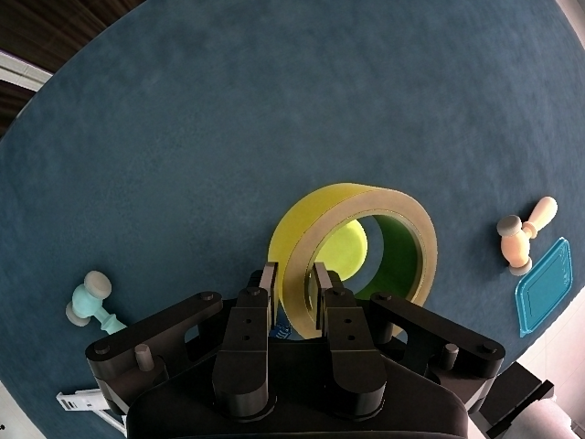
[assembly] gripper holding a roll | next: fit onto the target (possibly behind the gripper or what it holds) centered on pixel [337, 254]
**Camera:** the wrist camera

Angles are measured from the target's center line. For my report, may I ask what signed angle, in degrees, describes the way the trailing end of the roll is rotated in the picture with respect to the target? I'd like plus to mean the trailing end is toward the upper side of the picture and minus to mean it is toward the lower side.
-4.5°

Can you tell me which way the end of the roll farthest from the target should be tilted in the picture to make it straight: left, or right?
Left

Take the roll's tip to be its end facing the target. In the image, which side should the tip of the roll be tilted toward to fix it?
Right

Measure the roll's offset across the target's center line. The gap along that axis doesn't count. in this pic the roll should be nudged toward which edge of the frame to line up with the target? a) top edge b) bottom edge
b
